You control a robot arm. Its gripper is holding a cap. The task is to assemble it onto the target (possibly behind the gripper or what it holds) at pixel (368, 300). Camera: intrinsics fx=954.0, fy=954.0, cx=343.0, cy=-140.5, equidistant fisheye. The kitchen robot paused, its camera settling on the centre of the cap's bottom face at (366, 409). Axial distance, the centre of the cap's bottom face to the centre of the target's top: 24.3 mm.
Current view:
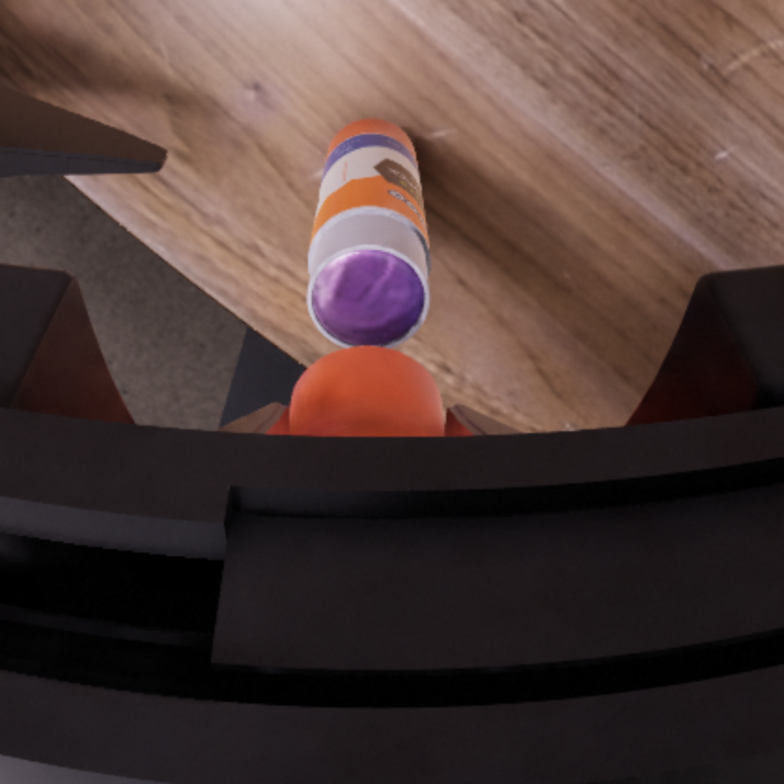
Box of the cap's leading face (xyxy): [290, 345, 441, 468]
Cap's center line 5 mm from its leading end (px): (366, 423)
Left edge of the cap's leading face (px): (290, 407)
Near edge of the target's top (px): (369, 244)
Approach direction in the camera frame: [0.03, 0.01, 1.00]
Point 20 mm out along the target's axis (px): (367, 346)
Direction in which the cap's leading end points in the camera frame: [0.02, 0.03, 1.00]
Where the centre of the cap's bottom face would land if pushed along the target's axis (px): (367, 347)
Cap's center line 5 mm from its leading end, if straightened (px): (365, 423)

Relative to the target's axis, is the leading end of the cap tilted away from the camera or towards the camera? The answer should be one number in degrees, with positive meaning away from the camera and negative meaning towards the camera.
1

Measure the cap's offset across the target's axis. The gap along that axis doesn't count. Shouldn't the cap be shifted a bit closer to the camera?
Yes

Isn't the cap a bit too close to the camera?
No

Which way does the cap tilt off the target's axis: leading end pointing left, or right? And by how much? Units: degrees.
1° left
